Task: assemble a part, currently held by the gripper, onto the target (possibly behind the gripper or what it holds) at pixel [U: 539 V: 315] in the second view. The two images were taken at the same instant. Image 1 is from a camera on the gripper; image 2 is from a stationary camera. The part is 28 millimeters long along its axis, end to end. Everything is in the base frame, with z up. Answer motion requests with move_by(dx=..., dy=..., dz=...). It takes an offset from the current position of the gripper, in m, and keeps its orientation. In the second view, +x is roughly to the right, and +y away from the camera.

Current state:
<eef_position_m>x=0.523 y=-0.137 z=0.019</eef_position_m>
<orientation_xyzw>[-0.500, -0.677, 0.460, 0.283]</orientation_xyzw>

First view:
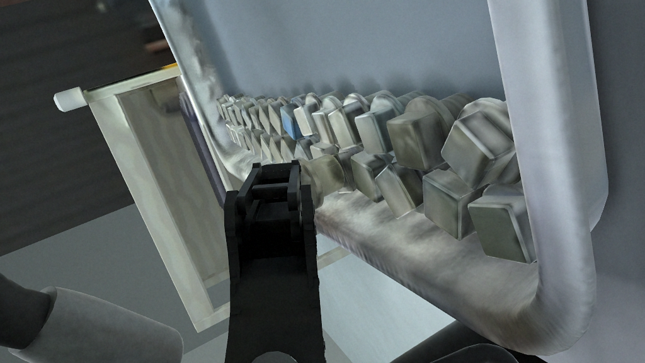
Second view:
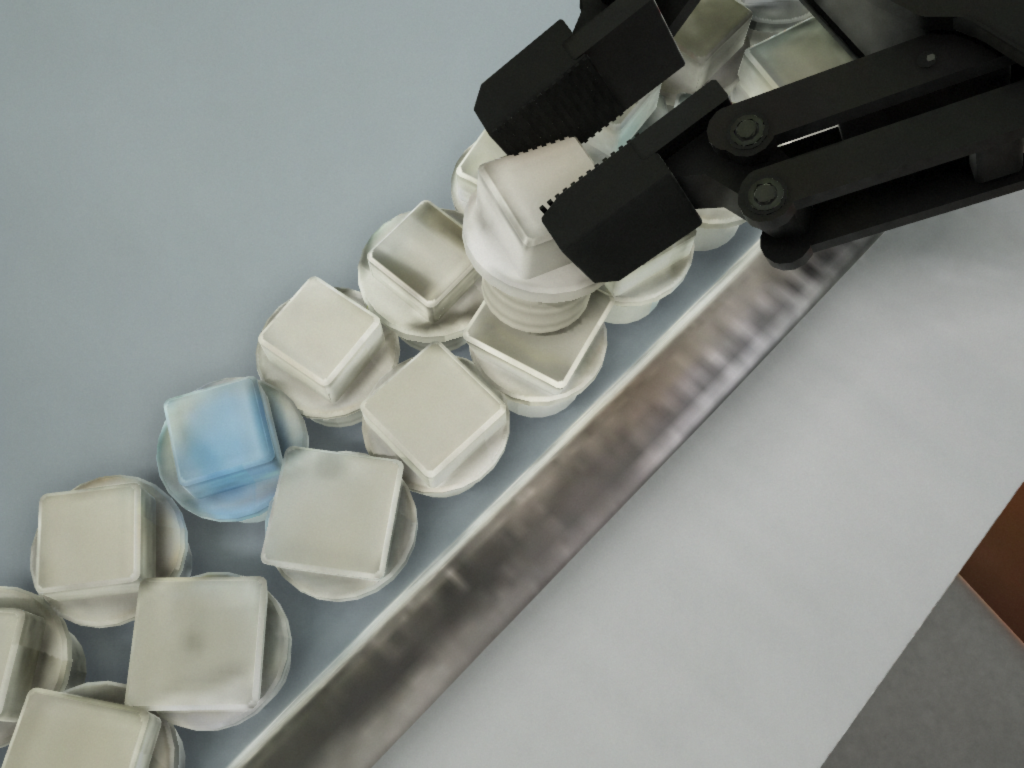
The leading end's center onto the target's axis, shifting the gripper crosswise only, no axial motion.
move_by(dx=0.000, dy=-0.004, dz=0.000)
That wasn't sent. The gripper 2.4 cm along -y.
move_by(dx=0.000, dy=-0.024, dz=0.000)
